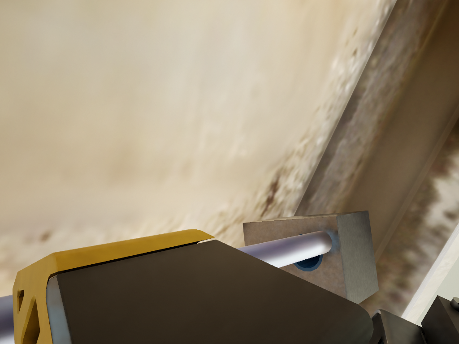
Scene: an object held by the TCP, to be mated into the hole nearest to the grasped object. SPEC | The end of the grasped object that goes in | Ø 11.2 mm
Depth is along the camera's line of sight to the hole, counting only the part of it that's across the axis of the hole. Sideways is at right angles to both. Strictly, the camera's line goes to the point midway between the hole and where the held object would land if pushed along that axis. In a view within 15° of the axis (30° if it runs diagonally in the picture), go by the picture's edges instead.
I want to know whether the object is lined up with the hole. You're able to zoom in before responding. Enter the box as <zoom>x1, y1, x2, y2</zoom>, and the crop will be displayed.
<zoom>280, 180, 400, 300</zoom>
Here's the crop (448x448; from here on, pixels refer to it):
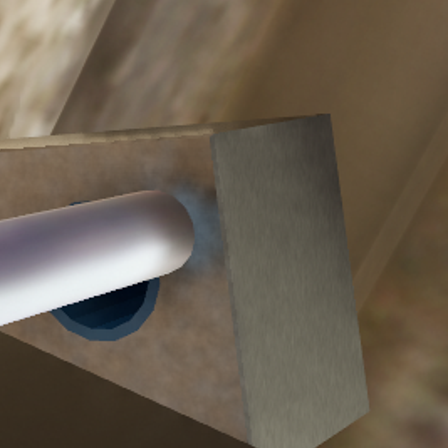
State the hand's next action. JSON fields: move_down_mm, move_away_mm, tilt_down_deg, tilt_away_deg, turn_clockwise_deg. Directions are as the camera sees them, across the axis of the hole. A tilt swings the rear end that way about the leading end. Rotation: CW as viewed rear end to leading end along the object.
{"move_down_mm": 2.7, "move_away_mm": 12.6, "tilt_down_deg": 0, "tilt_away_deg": 0, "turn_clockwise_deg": 0}
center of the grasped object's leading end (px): (155, 231)
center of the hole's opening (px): (94, 270)
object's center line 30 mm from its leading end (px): (43, 260)
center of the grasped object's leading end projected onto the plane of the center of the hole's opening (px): (165, 229)
